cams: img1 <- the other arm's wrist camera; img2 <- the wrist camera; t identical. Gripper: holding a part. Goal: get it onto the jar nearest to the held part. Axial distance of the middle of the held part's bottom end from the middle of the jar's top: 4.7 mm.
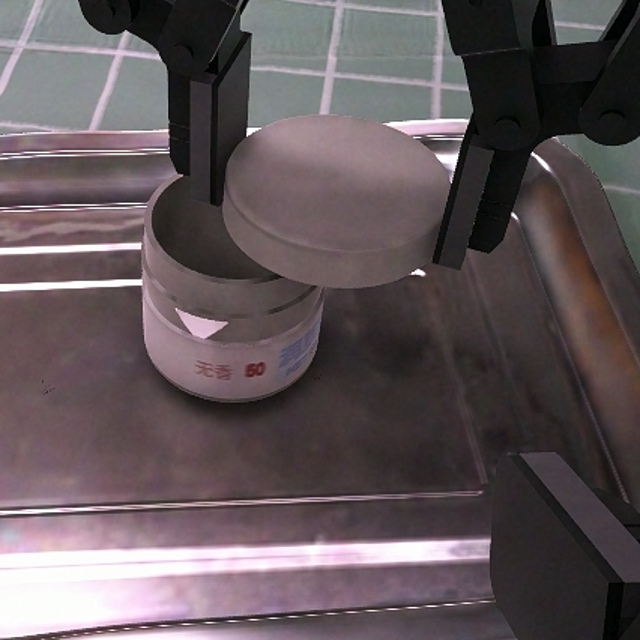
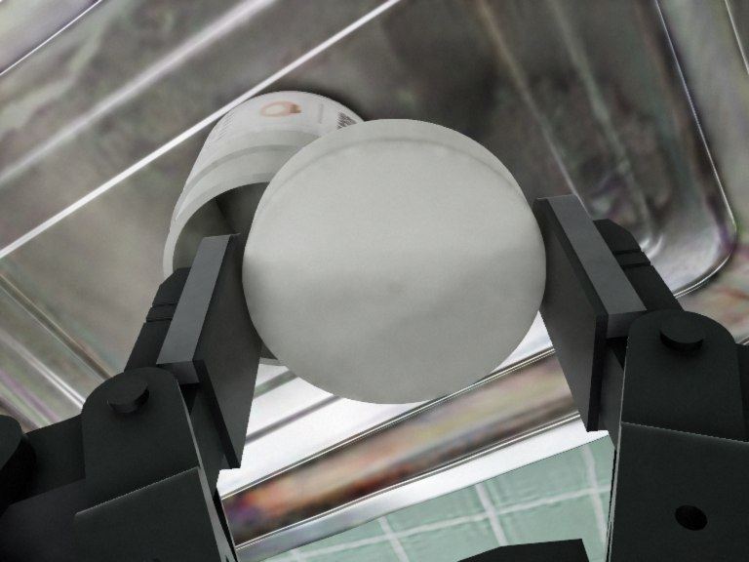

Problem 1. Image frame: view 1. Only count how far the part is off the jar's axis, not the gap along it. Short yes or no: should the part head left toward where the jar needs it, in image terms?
Yes
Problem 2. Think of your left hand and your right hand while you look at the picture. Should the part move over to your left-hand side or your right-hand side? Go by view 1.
It should move over to the left-hand side.
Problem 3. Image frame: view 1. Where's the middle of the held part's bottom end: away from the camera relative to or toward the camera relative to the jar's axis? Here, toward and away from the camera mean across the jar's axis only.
Toward
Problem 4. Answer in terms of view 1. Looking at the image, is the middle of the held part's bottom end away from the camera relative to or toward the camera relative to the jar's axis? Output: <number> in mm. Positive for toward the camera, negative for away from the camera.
0.9
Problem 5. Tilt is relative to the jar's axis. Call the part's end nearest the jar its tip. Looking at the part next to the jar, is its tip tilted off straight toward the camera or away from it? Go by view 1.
Its tip is tilted off toward the camera.
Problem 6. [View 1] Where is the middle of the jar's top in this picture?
[236, 218]
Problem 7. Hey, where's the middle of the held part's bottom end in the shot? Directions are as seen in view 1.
[332, 214]
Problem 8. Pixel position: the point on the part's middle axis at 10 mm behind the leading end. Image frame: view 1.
[337, 181]
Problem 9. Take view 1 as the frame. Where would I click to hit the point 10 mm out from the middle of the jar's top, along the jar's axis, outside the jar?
[237, 188]
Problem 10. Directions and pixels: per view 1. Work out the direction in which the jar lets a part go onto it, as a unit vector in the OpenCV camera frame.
[0.01, 0.67, 0.74]
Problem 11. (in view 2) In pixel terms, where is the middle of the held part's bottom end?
[392, 257]
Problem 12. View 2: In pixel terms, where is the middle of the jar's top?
[280, 278]
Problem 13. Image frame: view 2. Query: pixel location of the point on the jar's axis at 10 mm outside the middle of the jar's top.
[275, 307]
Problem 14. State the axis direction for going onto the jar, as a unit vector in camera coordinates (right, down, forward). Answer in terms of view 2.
[-0.02, -0.55, 0.83]
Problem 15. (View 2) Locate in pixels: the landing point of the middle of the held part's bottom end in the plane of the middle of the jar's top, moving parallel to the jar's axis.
[391, 244]
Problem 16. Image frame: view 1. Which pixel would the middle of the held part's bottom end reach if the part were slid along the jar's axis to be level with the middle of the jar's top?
[330, 229]
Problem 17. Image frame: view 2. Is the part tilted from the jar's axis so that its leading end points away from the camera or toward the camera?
Away
